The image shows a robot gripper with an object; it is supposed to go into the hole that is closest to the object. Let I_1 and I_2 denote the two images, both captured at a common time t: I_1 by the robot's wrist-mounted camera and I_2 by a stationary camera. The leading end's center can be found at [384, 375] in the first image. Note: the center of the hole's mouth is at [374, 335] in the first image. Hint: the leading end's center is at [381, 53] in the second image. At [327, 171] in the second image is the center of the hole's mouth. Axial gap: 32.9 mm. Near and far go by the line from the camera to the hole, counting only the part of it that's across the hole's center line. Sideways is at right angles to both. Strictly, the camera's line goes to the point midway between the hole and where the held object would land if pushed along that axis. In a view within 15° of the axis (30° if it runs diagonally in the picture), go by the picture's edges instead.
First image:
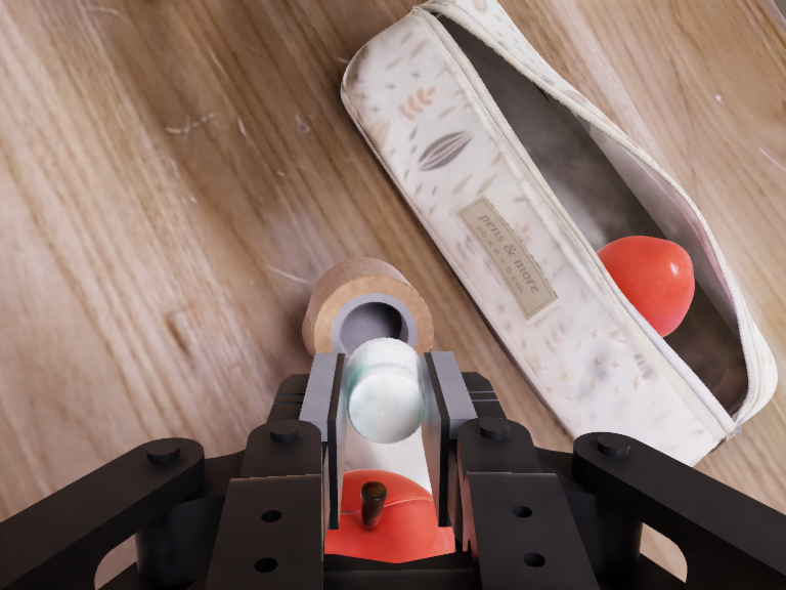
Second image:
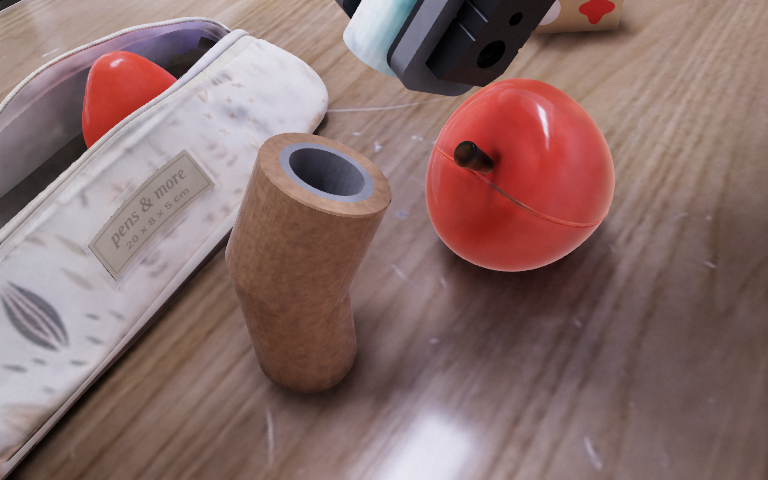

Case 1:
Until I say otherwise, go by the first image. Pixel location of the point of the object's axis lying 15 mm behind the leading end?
[386, 400]
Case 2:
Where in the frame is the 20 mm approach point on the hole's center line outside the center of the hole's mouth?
[383, 357]
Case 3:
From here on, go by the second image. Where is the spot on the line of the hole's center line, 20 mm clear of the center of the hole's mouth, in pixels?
[356, 100]
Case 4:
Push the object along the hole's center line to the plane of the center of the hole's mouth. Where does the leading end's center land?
[331, 174]
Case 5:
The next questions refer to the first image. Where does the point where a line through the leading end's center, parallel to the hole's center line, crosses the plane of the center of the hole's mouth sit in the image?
[368, 337]
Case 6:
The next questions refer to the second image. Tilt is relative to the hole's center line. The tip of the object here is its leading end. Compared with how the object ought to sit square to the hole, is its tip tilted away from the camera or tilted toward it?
Away from the camera
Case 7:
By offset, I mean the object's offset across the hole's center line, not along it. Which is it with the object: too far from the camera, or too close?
Too close to the camera, 0.9 mm.
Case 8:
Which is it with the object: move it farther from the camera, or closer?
Move it farther from the camera, 0.9 mm.
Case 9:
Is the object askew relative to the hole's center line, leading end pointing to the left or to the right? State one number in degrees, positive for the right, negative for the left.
-5
